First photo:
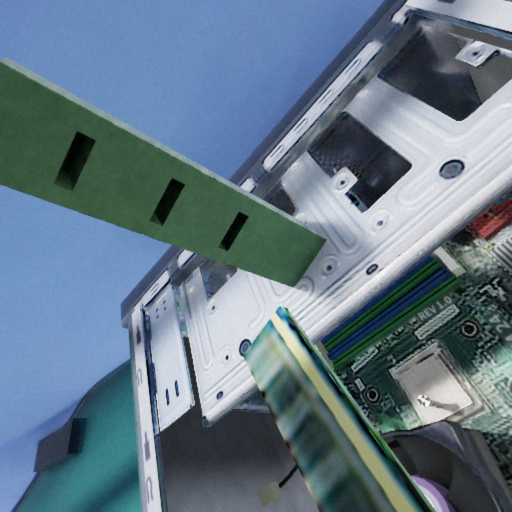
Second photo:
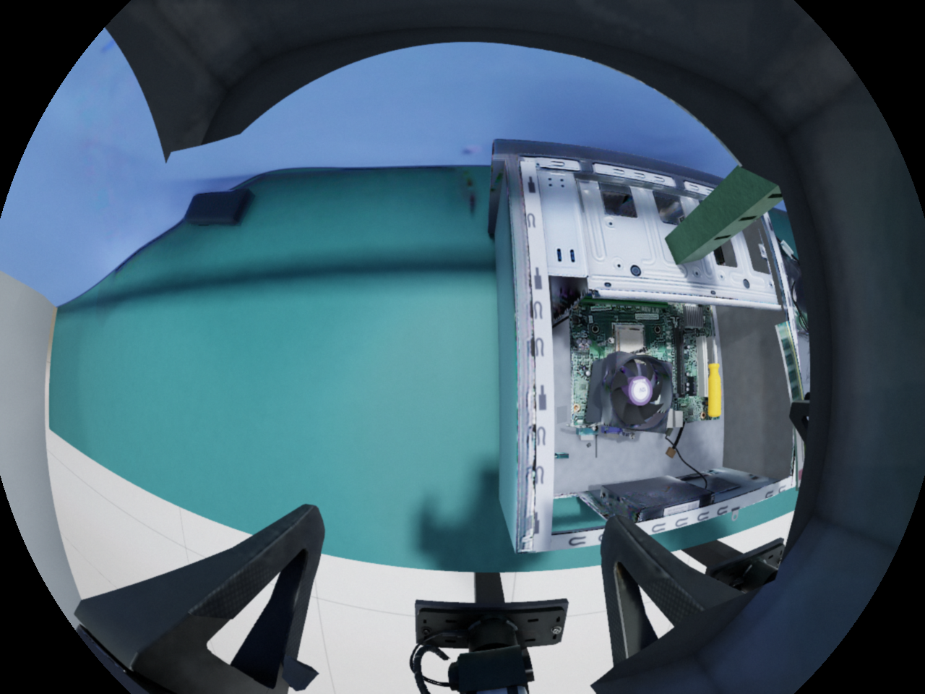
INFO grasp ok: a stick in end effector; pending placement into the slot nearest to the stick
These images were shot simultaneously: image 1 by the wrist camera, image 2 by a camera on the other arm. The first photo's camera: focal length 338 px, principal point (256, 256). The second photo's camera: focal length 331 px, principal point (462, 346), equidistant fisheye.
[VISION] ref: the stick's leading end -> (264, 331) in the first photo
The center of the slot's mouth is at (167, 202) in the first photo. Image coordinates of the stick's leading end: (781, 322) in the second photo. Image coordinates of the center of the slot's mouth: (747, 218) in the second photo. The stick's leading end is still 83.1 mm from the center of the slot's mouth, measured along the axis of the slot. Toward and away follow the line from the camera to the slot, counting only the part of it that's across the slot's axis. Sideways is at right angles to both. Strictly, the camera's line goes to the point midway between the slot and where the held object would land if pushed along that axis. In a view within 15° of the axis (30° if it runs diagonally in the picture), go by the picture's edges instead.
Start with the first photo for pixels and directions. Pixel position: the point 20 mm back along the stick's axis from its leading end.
(303, 396)
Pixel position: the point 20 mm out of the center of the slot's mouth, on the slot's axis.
(181, 221)
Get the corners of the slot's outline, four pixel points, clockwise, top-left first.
(171, 178), (185, 184), (162, 225), (149, 220)
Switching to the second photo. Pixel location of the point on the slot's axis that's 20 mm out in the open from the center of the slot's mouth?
(758, 241)
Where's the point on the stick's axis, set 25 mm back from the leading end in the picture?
(789, 355)
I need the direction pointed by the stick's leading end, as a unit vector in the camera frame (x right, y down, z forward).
[-0.18, -0.96, 0.19]
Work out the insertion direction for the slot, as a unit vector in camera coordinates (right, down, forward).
[-0.25, -0.96, 0.15]
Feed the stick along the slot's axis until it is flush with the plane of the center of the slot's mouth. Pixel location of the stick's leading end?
(743, 220)
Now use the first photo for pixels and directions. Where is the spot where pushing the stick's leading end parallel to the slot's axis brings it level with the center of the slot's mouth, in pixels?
(172, 210)
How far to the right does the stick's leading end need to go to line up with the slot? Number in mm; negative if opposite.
-1.8
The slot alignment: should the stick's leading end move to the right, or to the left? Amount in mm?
Left, 1.8 mm
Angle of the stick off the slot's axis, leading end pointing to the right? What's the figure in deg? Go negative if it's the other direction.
4
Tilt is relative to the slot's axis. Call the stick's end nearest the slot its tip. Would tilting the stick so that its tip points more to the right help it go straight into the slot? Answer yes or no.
no
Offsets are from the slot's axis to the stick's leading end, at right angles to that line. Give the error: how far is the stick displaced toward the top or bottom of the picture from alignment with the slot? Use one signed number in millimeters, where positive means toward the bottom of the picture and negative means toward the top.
+3.9 mm
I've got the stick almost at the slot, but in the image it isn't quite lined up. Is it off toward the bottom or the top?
bottom
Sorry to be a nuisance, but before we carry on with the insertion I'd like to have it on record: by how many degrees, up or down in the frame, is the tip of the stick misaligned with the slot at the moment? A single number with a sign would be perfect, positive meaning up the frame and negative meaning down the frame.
+2°
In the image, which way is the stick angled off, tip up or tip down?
Tip up
